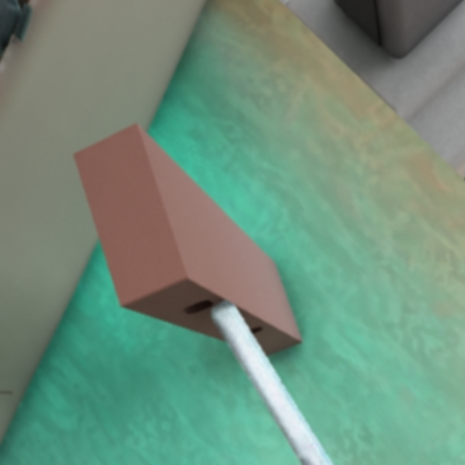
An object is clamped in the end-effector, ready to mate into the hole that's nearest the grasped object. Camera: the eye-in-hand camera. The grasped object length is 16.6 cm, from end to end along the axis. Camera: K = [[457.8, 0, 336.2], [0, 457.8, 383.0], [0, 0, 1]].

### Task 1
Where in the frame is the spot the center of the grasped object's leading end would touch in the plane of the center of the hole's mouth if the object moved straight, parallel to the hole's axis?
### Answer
[219, 303]

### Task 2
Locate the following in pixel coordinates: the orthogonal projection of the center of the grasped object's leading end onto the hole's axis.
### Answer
[199, 310]

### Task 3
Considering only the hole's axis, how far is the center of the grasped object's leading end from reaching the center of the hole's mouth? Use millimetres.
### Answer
1 mm

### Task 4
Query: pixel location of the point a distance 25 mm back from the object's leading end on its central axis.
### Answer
[253, 360]

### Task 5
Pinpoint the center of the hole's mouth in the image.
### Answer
[198, 307]

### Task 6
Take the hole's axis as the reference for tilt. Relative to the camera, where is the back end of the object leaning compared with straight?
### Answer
Toward the camera

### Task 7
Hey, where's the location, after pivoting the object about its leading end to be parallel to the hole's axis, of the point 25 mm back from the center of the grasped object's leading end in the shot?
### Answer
[240, 366]

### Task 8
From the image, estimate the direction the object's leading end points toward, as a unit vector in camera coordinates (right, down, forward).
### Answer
[-0.53, -0.84, 0.10]

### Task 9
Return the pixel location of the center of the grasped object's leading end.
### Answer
[220, 306]

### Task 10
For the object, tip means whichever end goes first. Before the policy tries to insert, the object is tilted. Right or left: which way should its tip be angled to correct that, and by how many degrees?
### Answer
Right, 12.3 degrees

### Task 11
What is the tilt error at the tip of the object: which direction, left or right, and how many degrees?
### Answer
Left, 12.3°

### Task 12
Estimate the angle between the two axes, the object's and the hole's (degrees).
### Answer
12.5°
